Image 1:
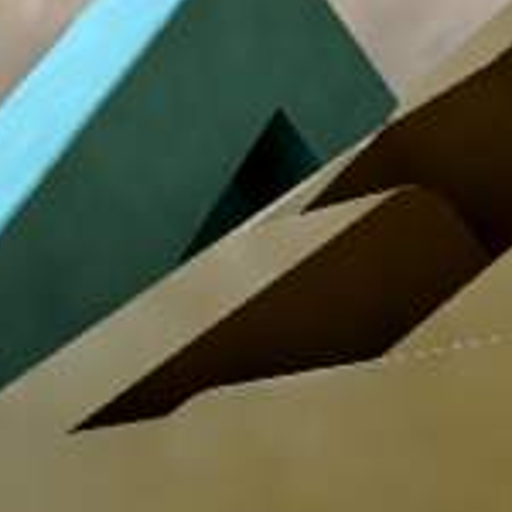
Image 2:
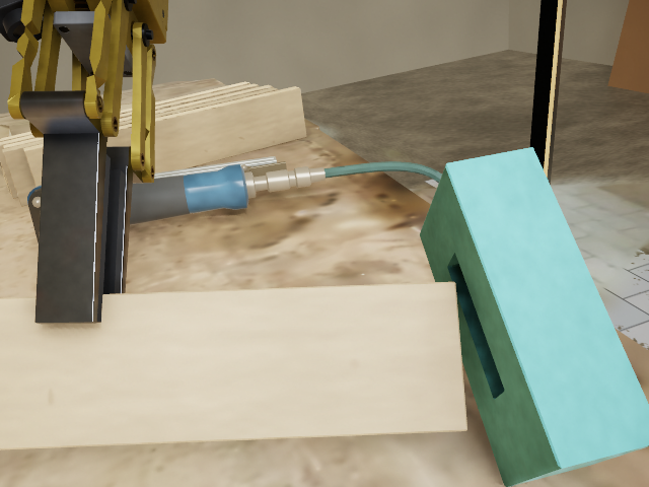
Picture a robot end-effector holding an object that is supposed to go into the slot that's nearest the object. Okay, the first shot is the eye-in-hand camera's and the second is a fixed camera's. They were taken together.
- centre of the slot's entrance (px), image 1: (241,250)
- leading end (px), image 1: (329,220)
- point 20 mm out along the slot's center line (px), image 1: (350,202)
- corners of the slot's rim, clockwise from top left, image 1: (278,106), (333,180), (198,419), (130,335)
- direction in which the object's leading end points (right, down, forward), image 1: [-0.69, 0.18, 0.70]
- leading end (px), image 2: (458,355)
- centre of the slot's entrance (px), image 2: (474,324)
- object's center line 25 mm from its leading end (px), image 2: (395,357)
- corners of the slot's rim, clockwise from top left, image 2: (454,251), (504,390), (493,399), (447,266)
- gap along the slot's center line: 9 mm
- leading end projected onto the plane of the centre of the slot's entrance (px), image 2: (478,350)
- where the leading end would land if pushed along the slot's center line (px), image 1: (283,240)

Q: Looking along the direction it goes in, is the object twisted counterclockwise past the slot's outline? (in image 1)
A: No.

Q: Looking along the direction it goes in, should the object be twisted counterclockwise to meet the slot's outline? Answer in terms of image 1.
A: Yes.

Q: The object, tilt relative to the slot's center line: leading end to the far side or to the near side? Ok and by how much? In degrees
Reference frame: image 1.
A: 9.7° to the far side

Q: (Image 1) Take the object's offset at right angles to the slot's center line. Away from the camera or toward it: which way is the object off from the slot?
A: away

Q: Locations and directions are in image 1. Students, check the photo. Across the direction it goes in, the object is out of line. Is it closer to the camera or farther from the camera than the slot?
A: Farther

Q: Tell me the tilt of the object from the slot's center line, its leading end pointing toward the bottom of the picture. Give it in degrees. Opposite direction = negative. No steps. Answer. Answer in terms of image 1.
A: -6.3

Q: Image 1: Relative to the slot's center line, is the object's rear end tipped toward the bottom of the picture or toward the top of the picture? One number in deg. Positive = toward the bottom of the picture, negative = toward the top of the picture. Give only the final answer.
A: 6.3
